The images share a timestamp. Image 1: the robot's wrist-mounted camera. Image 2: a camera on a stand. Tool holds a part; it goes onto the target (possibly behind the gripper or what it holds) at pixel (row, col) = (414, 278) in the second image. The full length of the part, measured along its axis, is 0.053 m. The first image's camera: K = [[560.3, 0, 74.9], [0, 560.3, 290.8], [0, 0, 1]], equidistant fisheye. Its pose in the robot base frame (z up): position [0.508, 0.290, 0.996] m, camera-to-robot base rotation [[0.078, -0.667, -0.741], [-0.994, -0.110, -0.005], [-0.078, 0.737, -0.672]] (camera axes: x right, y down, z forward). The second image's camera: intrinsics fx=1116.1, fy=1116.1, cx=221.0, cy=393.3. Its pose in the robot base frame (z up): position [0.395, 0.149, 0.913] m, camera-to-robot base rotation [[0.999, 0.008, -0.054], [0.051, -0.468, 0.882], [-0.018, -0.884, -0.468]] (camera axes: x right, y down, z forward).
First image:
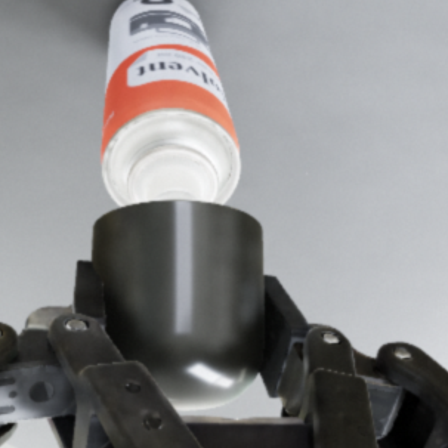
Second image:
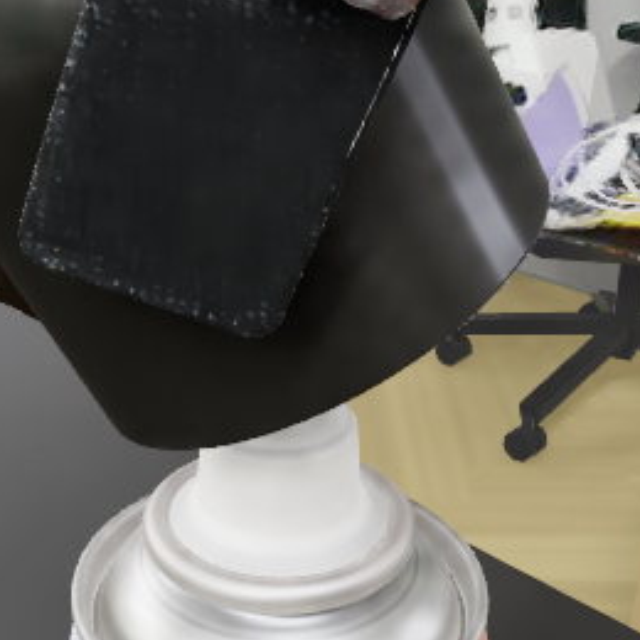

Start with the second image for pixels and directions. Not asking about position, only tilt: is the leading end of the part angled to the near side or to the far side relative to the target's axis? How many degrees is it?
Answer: 3° to the far side
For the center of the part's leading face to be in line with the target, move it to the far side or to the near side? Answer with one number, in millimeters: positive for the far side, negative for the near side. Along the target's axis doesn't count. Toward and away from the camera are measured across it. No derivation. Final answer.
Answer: -0.8
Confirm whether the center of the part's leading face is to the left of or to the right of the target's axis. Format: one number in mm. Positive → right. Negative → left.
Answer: 3.8
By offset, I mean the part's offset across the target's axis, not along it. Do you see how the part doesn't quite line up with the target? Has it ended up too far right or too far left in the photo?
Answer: It's ended up too far right.
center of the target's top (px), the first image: (175, 211)
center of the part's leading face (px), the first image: (177, 232)
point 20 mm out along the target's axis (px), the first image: (178, 252)
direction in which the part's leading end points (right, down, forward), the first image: [0.06, -0.97, 0.23]
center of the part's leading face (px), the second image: (314, 287)
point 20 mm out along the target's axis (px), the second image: (279, 247)
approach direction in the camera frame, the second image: [0.02, 0.88, 0.47]
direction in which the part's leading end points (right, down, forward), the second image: [0.50, 0.76, 0.42]
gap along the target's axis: 15.2 mm
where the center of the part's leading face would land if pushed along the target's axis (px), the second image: (311, 411)
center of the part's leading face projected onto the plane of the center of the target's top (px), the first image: (175, 202)
